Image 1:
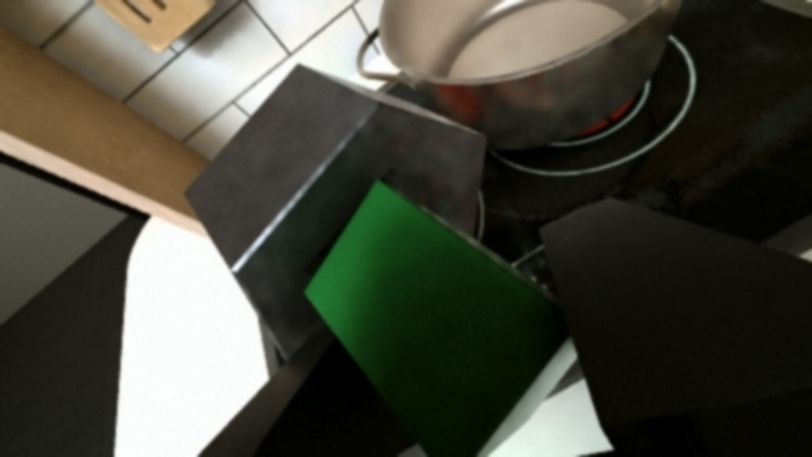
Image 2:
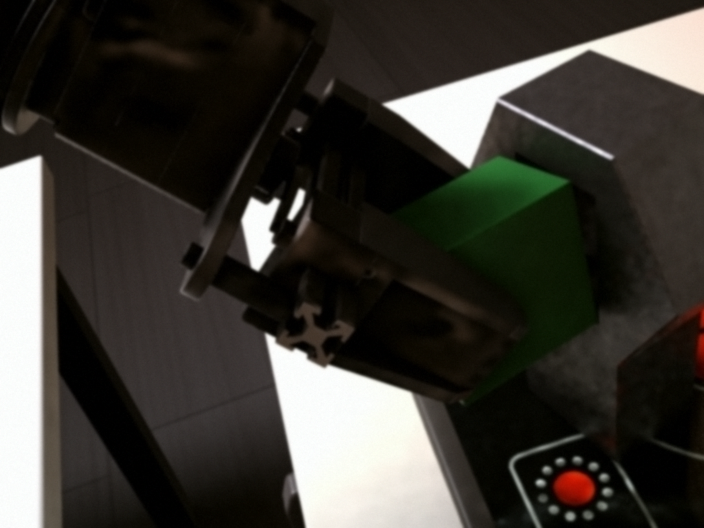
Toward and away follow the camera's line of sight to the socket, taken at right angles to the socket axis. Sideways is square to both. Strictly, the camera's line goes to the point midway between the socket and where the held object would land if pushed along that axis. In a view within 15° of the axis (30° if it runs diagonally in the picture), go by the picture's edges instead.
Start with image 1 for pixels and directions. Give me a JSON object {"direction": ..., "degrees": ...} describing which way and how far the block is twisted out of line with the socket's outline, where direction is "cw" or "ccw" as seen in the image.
{"direction": "ccw", "degrees": 11}
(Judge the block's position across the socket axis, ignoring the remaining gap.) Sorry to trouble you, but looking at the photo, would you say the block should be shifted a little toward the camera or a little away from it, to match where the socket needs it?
away
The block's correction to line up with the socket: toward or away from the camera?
Away
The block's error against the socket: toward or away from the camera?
Toward
